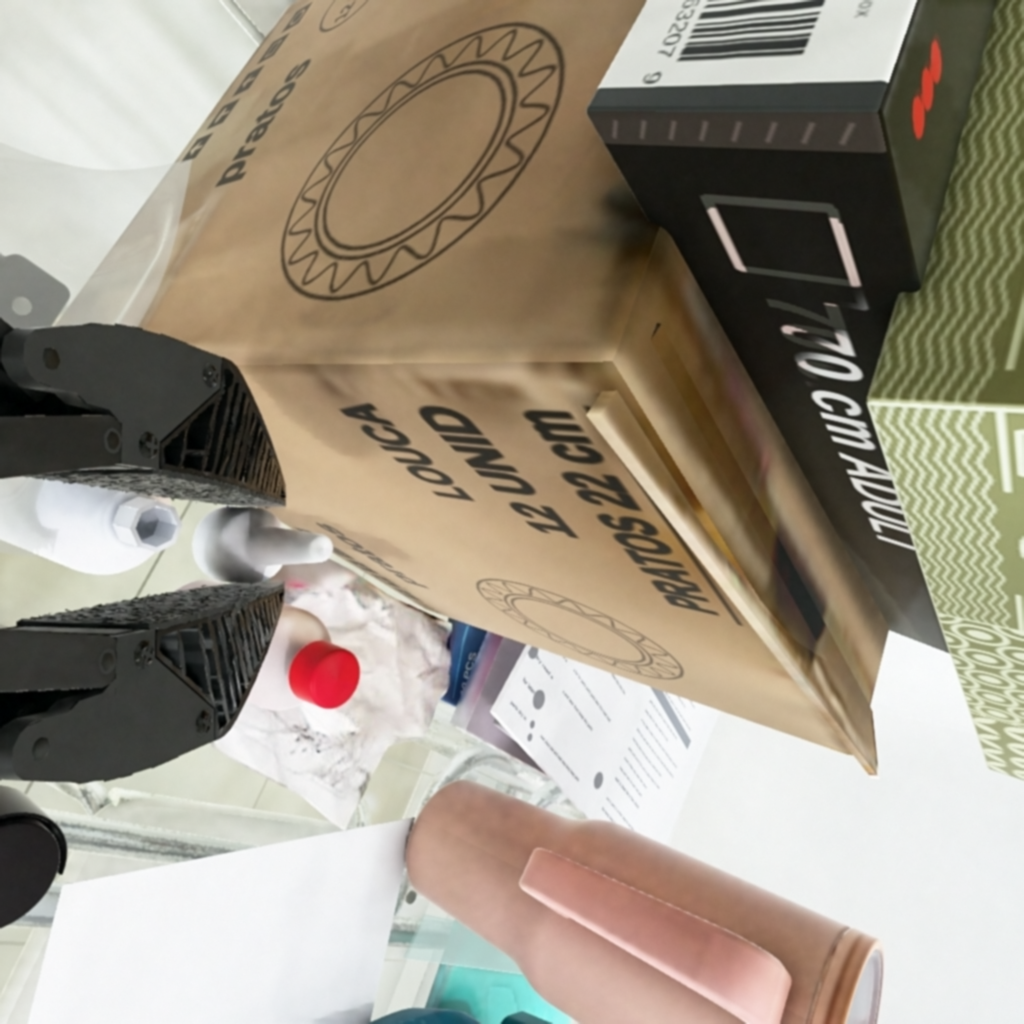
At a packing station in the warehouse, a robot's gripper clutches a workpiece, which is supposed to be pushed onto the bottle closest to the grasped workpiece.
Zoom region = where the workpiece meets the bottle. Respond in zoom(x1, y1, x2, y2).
zoom(100, 370, 410, 680)
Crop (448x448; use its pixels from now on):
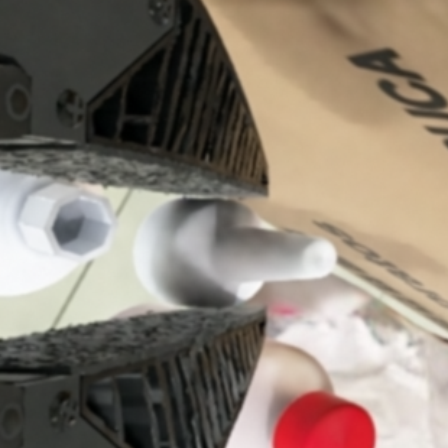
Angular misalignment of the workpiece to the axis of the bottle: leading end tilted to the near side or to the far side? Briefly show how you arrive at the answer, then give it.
If it were straight, the workpiece would be seen about 31° from end-on
It's seen about 28° from end-on
Its rear end leans 31 - 28 = 3° to the near side, so its leading end points to the far side
So: Far side
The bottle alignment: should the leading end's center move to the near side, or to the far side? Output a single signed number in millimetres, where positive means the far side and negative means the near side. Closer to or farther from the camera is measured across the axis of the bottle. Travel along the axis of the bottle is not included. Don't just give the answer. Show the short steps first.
Leading end at [183, 251], bottle at [82, 226]
Gap along the axis ≈ 33.9 mm
Pushed straight on, it lands at [93, 227]
Its miss has a component of 10.9 px to the far side
Scale that way ≈ 4.95 px/mm
Offset = 10.9 / 4.95 = 2.2 mm
So: -2.2
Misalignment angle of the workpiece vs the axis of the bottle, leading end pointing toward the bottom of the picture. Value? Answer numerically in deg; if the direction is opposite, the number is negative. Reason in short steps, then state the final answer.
Leading end at [183, 251]
30 mm back along its center line: [277, 255]
If it were straight, that would be at [282, 278]
The difference has a component of 20.6 px toward the top of the picture
At about 6.28 px/mm, that's 20.6 / 6.28 = 3.3 mm
Its rear end leans asin(3.3 / 30) = 6° that way, so its leading end points toward the bottom of the picture
So: 6
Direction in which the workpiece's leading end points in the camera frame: [-0.75, 0.01, 0.66]
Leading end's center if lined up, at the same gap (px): [172, 251]
